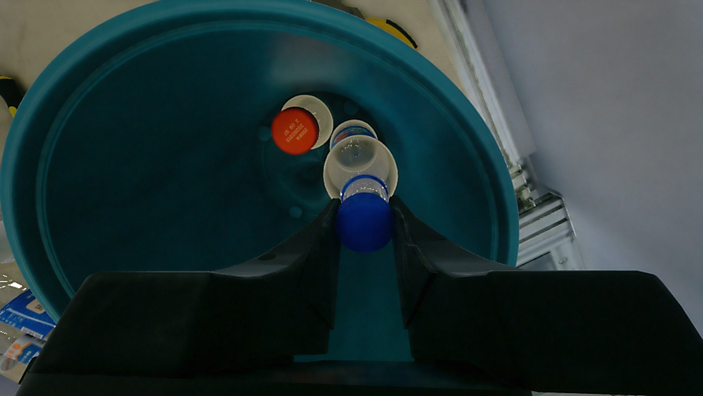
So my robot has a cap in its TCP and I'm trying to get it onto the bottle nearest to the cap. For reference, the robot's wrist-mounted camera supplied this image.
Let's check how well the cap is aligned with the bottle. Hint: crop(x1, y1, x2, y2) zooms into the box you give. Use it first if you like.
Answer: crop(290, 150, 400, 260)
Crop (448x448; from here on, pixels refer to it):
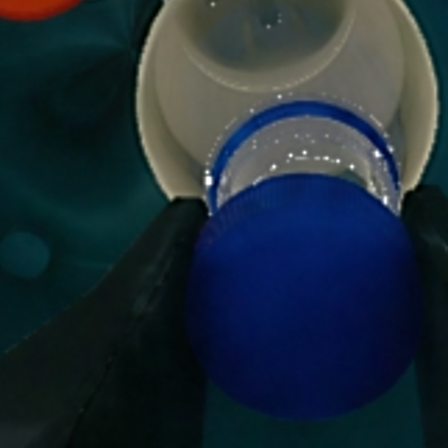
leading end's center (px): (303, 278)
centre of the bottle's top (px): (311, 228)
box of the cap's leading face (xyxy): [191, 171, 417, 376]
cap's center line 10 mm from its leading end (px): (304, 313)
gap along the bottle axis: 14.7 mm
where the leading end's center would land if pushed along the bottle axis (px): (296, 232)
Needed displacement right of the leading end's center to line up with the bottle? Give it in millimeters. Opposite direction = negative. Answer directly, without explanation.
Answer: 2.3
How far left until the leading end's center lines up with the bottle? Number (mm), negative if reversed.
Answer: -2.3
